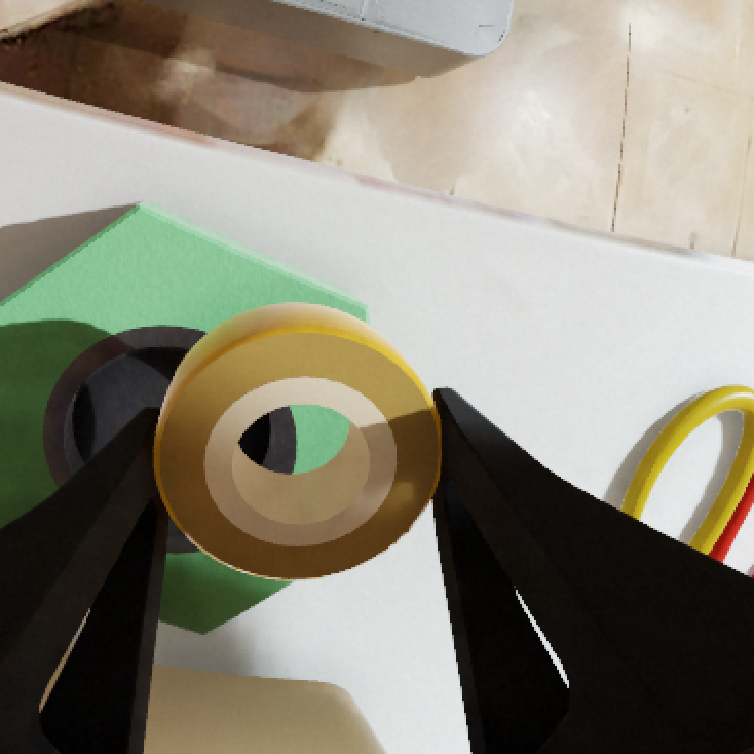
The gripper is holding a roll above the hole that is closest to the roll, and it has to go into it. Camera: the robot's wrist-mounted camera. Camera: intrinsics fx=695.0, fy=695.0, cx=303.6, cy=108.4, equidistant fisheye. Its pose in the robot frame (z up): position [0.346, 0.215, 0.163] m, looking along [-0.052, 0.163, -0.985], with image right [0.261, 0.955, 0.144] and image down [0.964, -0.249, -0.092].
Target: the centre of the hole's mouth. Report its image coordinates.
(169, 447)

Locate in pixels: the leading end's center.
(292, 422)

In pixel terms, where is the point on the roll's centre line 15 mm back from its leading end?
(299, 456)

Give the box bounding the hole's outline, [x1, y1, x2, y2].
[63, 346, 275, 537]

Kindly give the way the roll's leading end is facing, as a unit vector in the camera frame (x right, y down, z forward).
[-0.09, 0.08, 0.99]

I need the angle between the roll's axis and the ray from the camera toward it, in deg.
21 degrees

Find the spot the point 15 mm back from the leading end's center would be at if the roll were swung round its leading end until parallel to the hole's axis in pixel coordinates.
(304, 455)

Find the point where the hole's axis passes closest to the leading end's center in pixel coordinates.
(163, 503)

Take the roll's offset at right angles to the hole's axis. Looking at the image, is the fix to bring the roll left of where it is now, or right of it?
The fix is to bring it left.

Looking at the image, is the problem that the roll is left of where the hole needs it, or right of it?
It's right of it.

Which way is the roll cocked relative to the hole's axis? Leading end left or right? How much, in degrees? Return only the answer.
Right, 3 degrees

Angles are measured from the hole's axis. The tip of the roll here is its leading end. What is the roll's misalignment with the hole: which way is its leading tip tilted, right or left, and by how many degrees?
Right, 3 degrees

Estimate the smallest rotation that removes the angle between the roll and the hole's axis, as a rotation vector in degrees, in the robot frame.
[-3, 0, 0]

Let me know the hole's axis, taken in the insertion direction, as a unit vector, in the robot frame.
[0.00, 0.00, -1.00]

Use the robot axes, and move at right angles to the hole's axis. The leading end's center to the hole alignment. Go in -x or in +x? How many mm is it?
+x, 8.8 mm

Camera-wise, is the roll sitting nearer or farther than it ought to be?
nearer

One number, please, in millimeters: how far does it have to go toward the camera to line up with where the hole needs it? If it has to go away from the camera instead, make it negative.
-13.8 mm

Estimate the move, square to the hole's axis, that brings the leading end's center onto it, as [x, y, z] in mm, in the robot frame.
[8.8, -25.7, 0.0]

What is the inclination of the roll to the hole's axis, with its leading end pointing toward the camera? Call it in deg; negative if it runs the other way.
0

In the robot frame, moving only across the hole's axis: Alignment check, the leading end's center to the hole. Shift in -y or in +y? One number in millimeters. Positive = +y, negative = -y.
-25.7
